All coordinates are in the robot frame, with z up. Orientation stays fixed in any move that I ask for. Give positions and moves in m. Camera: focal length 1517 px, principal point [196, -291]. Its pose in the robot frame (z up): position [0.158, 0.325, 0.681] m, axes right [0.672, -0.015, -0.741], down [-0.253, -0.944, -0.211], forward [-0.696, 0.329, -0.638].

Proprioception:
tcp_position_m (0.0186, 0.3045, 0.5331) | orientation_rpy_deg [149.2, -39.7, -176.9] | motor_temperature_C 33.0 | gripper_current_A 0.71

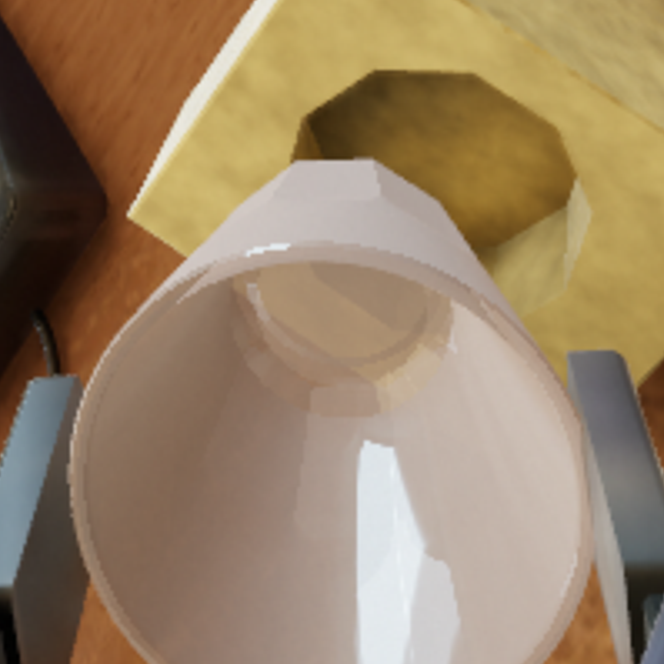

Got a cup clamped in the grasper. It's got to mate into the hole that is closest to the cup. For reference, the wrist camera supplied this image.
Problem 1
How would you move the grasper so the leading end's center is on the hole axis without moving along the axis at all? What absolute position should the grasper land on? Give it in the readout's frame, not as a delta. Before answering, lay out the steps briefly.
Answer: Now at (0.0186, 0.3045, 0.5331)
Move by (0.0102, 0.0003, -0.0058)
x: 0.0186 + 0.0102 = 0.0288
y: 0.3045 + 0.0003 = 0.3048
z: 0.5331 - 0.0058 = 0.5273
So: (0.0288, 0.3048, 0.5273)

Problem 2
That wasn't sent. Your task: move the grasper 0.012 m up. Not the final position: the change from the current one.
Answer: (0.0000, 0.0000, 0.0120)

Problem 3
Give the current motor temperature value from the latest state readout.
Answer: 33.0 C
